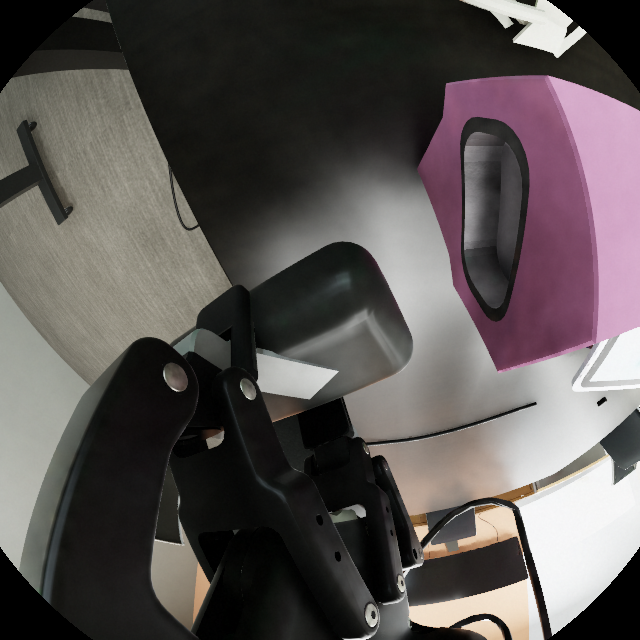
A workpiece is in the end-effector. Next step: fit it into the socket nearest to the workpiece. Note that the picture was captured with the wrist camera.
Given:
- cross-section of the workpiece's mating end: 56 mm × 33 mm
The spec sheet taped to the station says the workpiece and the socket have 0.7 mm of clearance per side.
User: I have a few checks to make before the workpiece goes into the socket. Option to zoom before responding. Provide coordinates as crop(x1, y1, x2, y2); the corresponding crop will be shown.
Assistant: crop(190, 50, 580, 440)
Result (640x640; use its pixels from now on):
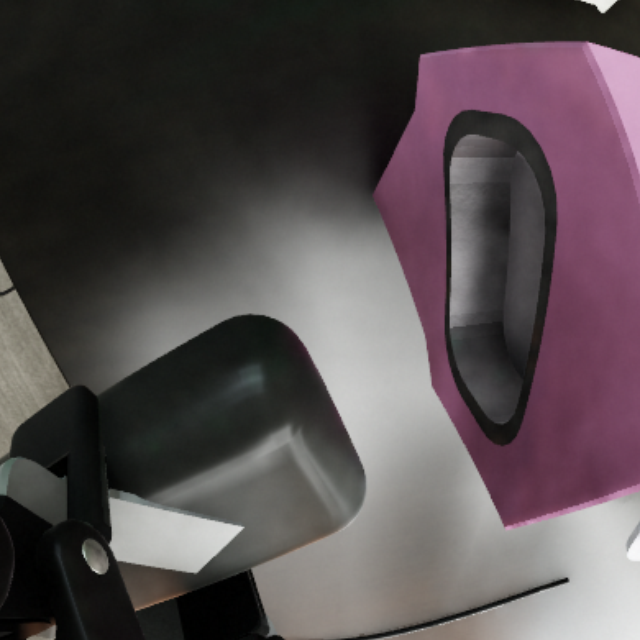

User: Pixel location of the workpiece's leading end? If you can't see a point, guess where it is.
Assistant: (337, 410)

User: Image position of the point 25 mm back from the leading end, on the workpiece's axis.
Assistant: (235, 460)

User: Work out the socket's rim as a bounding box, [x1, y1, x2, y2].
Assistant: [449, 134, 544, 423]

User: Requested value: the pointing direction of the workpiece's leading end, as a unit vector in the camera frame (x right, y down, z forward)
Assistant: [0.86, -0.44, -0.26]

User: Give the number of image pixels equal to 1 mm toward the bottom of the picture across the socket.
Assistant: 5.1

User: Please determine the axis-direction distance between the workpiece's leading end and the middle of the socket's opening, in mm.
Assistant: 33.5

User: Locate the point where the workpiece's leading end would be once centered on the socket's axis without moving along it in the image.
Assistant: (326, 304)

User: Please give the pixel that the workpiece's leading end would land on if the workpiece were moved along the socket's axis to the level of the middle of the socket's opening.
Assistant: (478, 386)

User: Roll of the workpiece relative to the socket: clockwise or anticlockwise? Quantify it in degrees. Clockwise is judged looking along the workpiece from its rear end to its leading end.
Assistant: 6 deg clockwise

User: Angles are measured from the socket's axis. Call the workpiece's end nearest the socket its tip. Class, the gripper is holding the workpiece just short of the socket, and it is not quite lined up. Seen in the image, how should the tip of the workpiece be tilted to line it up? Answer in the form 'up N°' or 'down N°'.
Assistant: down 17°

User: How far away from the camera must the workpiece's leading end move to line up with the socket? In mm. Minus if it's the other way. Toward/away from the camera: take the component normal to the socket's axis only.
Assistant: -13.1

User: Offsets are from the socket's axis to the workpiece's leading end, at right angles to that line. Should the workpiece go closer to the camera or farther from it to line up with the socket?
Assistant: Closer

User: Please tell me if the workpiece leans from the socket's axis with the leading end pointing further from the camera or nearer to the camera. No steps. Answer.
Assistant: nearer
